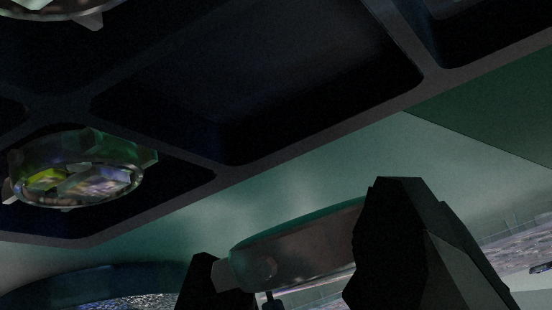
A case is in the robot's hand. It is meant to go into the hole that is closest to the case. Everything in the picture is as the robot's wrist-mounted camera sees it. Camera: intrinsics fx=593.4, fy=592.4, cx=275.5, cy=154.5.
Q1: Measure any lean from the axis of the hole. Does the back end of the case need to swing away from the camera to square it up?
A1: No
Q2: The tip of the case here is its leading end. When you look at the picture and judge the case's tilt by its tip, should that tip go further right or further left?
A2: The tip should go further right.
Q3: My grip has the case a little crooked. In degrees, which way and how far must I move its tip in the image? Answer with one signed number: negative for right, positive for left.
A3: -5°
